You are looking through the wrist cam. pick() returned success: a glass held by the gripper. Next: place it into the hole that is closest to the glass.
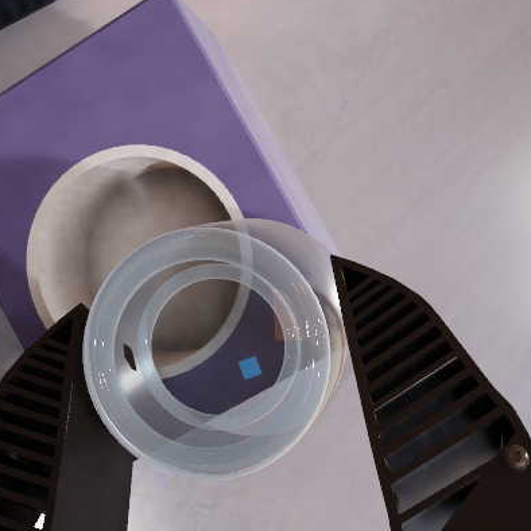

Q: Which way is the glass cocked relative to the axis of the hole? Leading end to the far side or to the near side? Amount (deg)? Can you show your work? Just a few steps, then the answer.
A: If it were straight, the glass would be seen about 14° from end-on
It's seen about 13° from end-on
Its tail end leans 14 - 13 = 1° to the near side, so its leading end points to the far side
Answer: 1° to the far side
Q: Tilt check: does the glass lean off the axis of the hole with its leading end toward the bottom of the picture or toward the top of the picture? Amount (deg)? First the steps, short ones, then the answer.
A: Leading end at (251, 327)
30 mm back along its center line: (220, 345)
If it were straight, that would be at (217, 347)
The difference has a component of 1.5 px toward the top of the picture
At about 5.34 px/mm, that's 1.5 / 5.34 = 0.3 mm
Its tail end leans asin(0.3 / 30) = 1° that way, so its leading end points toward the bottom of the picture
Answer: 1° down
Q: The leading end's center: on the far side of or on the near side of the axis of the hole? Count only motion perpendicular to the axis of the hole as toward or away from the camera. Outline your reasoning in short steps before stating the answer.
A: Leading end at (251, 327), hole at (136, 263)
Gap along the axis ≈ 2.9 mm
Pushed straight in, it lands at (254, 325)
Its miss has a component of 96.9 px to the near side
Scale that way ≈ 4.1 px/mm
Offset = 96.9 / 4.1 = 23.6 mm
Answer: Near side
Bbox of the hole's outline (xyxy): [37, 156, 241, 369]
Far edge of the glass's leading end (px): (150, 354)
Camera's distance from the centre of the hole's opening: 17.3 cm
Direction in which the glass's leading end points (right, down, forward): [0.12, -0.02, 0.99]
